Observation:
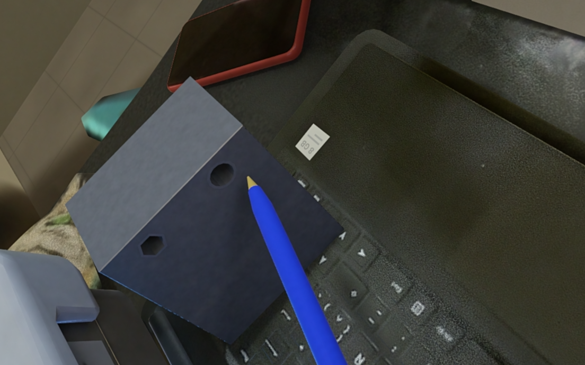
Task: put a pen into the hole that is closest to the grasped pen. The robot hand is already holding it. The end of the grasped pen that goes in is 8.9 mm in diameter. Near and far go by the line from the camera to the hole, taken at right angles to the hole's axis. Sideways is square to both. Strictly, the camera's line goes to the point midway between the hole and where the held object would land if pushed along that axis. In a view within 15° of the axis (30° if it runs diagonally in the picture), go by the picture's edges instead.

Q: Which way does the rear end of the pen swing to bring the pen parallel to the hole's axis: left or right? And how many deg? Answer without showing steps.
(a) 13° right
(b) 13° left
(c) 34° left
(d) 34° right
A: a
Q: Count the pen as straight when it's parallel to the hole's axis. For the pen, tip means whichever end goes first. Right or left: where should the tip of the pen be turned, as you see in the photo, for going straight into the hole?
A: left
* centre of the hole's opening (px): (222, 174)
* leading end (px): (248, 177)
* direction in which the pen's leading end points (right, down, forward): [-0.30, -0.61, 0.73]
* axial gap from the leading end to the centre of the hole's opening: 10.3 mm
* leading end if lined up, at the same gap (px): (232, 186)
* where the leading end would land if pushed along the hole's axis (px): (237, 166)
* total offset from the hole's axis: 8.1 mm
